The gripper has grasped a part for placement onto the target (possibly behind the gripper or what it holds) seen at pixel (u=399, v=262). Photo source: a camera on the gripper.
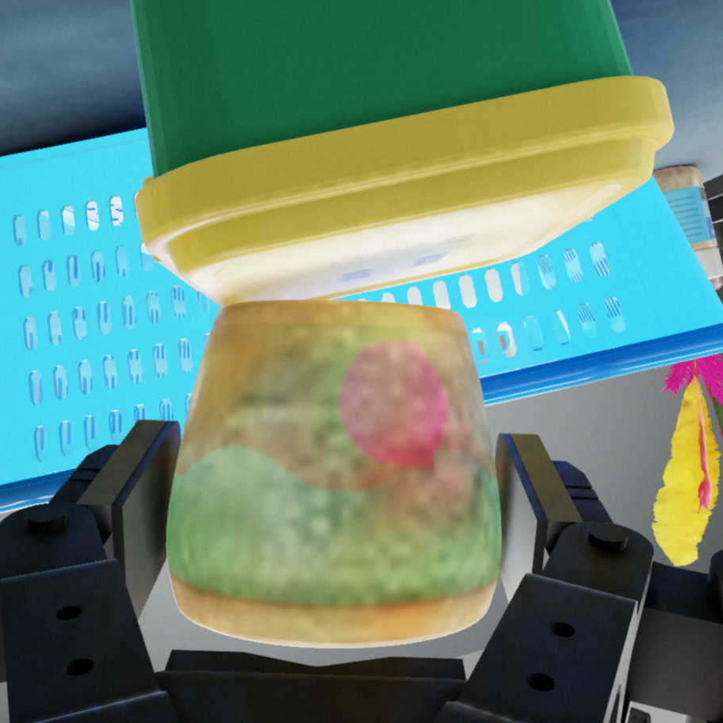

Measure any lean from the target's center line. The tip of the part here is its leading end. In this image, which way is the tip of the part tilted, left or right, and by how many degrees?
Right, 14 degrees
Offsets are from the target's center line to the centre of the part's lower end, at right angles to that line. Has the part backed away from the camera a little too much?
Yes
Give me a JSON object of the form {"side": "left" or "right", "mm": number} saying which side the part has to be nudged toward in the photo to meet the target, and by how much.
{"side": "right", "mm": 12.0}
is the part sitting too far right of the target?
no
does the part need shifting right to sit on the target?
yes
